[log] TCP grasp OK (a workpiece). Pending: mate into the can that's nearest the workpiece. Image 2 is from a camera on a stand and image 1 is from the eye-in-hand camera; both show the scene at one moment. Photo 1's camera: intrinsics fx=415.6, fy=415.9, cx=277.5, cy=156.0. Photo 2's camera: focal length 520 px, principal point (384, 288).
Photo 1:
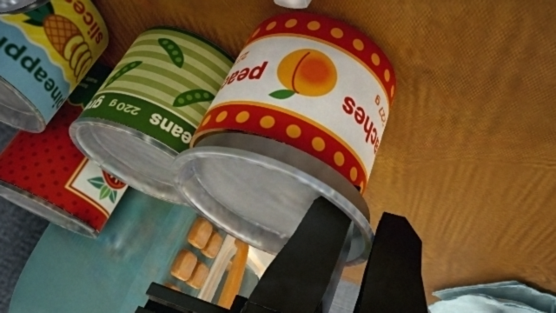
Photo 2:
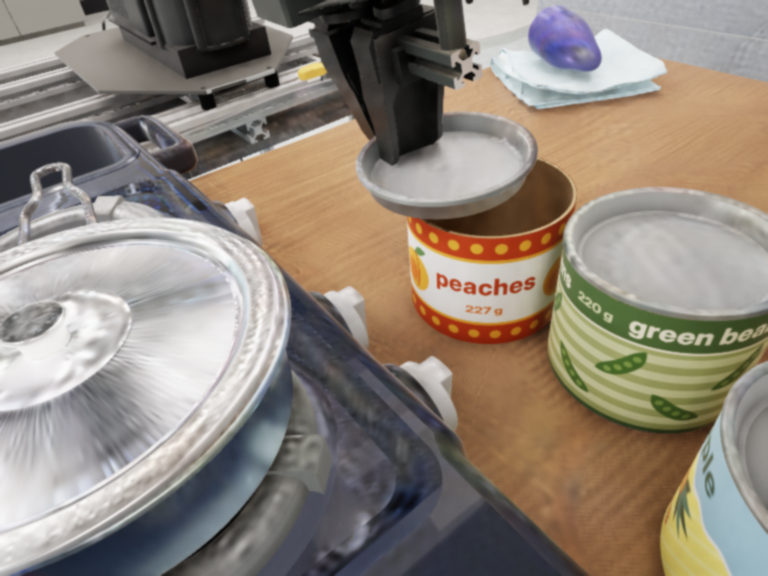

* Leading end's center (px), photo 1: (277, 193)
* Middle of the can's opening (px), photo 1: (271, 182)
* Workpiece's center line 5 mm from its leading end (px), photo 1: (272, 206)
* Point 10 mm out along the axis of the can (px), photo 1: (260, 206)
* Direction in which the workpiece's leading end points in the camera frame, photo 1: [0.36, -0.79, 0.49]
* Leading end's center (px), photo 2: (446, 173)
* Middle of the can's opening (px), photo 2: (489, 190)
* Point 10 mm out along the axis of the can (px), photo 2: (490, 166)
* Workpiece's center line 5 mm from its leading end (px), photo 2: (445, 161)
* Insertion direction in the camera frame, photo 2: [0.09, 0.75, 0.65]
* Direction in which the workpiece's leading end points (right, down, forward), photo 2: [0.15, 0.73, 0.66]
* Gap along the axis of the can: 9.2 mm
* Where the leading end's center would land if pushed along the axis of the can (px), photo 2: (446, 194)
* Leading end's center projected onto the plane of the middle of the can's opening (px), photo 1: (288, 169)
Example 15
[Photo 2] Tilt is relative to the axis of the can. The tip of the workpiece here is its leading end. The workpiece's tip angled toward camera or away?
away
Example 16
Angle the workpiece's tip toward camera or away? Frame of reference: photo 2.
toward
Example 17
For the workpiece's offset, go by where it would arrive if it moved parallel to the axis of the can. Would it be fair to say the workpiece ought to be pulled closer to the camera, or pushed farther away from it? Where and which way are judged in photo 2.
pushed
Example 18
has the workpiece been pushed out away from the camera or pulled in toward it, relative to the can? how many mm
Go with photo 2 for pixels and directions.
pulled in toward the camera, 2.9 mm
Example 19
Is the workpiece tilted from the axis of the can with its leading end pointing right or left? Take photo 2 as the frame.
Right
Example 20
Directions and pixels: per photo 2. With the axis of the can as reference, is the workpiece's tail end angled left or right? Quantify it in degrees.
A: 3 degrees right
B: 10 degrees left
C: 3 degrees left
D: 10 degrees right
C
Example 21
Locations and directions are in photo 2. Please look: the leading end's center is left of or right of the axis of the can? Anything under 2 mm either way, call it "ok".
Left
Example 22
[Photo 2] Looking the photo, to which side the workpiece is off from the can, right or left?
Left
